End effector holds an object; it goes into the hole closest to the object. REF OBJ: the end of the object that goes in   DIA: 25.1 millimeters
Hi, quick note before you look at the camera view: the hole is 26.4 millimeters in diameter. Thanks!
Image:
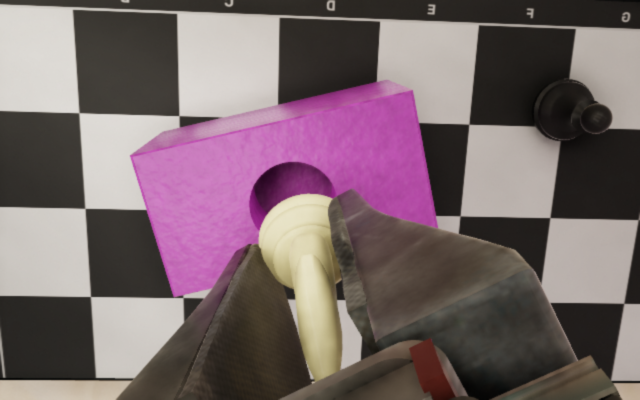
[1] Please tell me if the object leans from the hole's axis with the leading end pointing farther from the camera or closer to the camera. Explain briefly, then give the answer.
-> If it were straight, the object would be seen about 18° from end-on
It's seen about 28° from end-on
Its rear end leans 28 - 18 = 10° farther from the camera, so its leading end points closer to the camera
So: closer
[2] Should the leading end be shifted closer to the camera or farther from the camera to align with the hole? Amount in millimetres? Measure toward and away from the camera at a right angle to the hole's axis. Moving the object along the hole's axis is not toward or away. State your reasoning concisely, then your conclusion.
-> Leading end at (308, 238), hole at (293, 205)
Gap along the axis ≈ 29.9 mm
Pushed straight in, it lands at (305, 206)
Its miss has a component of 2.6 px farther from the camera
Scale that way ≈ 3.22 px/mm
Offset = 2.6 / 3.22 = 0.8 mm
So: 0.8 mm closer
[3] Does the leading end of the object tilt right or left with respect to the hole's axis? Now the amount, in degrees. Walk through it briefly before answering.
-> Leading end at (308, 238)
30 mm back along its center line: (316, 306)
If it were straight, that would be at (313, 283)
The difference has a component of 1.7 px right
At about 4.84 px/mm, that's 1.7 / 4.84 = 0.4 mm
Its rear end leans asin(0.4 / 30) = 1° that way, so its leading end points left
So: 1 deg left
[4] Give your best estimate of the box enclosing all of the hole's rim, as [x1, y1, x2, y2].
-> [249, 161, 337, 246]
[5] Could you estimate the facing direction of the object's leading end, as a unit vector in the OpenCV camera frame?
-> [-0.07, -0.42, 0.91]
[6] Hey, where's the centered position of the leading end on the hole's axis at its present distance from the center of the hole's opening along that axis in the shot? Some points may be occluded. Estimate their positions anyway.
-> (294, 236)
